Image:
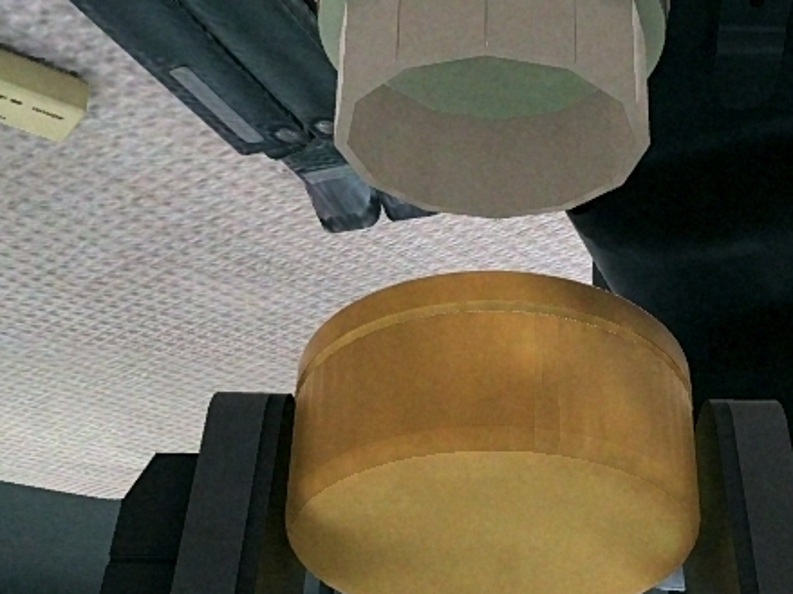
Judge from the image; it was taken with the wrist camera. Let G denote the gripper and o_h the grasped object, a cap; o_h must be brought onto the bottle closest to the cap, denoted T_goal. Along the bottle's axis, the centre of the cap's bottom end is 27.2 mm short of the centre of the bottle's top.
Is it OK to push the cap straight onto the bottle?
No. Swing the cap's rear end 13° away from the camera, pivoting on its leading end. Shift the cap 0.7 mm left and 3.3 mm towards the camera. Then guide it straight on.

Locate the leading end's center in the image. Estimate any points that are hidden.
(495, 391)

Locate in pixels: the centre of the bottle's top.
(491, 144)

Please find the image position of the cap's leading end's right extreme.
(687, 393)

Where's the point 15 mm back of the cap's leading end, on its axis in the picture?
(494, 522)

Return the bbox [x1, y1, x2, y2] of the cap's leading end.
[297, 269, 689, 481]

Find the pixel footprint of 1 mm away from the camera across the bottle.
5.1

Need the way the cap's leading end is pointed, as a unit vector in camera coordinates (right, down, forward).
[-0.02, -0.84, 0.53]

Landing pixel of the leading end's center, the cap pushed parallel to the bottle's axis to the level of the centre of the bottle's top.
(497, 161)

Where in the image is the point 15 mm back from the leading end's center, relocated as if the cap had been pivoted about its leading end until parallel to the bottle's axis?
(494, 534)
